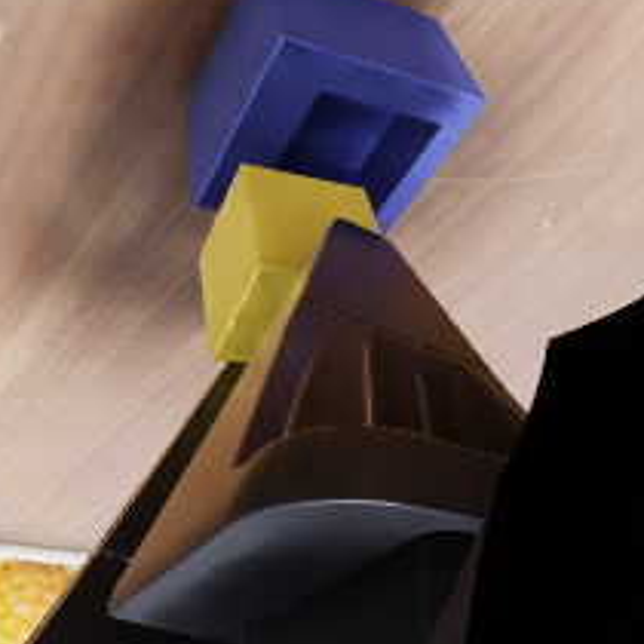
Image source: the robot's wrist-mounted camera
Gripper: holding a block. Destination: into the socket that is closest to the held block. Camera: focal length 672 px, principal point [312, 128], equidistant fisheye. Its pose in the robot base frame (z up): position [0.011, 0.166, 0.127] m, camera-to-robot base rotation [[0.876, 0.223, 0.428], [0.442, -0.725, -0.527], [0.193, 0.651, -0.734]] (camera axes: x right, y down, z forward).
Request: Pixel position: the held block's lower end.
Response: [279, 223]

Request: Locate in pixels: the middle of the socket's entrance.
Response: [349, 160]

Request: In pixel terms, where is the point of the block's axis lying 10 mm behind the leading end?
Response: [288, 262]

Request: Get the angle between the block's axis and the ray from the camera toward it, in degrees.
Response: 46°

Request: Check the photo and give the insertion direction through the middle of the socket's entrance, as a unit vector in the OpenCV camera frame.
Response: [-0.19, -0.65, 0.73]

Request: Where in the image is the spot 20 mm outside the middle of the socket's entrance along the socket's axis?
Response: [375, 236]

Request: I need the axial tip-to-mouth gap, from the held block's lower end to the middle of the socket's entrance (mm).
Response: 11.2 mm

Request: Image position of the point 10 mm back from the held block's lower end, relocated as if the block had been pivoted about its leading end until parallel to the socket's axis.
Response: [288, 265]

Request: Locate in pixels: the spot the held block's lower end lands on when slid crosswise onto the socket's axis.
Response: [363, 201]

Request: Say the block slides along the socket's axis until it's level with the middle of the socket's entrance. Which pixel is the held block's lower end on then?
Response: [270, 181]

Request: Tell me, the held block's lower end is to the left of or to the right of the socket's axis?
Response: Left

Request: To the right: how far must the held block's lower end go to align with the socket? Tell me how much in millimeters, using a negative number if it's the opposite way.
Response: 16.3

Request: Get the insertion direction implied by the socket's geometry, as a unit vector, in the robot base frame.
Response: [0.00, 0.00, -1.00]

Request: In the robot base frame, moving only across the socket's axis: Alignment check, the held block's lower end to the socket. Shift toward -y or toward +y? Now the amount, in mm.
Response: +y, 9.7 mm

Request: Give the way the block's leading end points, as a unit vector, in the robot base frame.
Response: [0.03, -0.07, -1.00]

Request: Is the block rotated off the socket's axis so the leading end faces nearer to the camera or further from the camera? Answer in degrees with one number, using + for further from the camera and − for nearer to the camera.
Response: 4

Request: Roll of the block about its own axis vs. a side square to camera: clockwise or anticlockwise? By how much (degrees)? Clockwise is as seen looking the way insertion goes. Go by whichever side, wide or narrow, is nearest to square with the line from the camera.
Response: Clockwise, 31°

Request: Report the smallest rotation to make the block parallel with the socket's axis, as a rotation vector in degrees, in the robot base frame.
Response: [4, 2, 0]
